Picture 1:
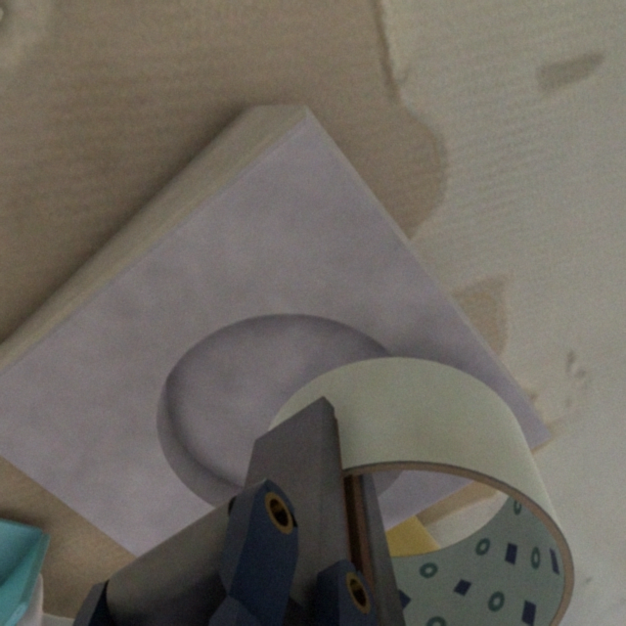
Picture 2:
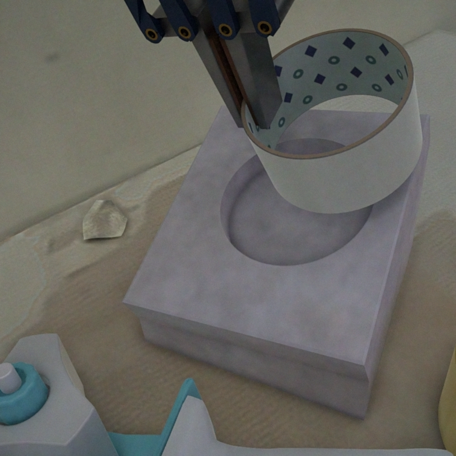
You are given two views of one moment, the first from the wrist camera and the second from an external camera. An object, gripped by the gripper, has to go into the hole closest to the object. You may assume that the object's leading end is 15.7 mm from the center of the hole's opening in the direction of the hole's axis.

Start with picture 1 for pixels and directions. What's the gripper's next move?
Swing the object's back end 4° to the right, pivoting on its leading end. Shift the object 32.0 mm to the left and 5.8 mm nearer to the camera. Then slide it straight in.
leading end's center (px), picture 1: [391, 468]
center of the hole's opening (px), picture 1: [288, 429]
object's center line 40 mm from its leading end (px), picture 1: [401, 577]
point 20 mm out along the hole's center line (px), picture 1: [287, 471]
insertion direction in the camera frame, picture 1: [-0.01, -0.45, 0.89]
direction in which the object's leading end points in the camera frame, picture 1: [0.06, -0.44, 0.89]
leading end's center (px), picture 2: [341, 149]
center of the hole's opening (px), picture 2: [294, 197]
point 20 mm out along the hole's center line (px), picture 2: [286, 174]
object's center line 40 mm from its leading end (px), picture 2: [324, 95]
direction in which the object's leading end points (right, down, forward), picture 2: [0.37, 0.51, 0.77]
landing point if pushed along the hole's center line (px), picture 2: [345, 168]
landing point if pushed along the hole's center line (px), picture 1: [385, 436]
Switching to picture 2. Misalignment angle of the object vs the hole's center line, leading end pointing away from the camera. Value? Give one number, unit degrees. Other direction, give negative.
+1
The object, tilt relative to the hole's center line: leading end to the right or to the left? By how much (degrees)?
right, 4°
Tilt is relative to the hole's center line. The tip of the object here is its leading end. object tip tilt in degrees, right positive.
4
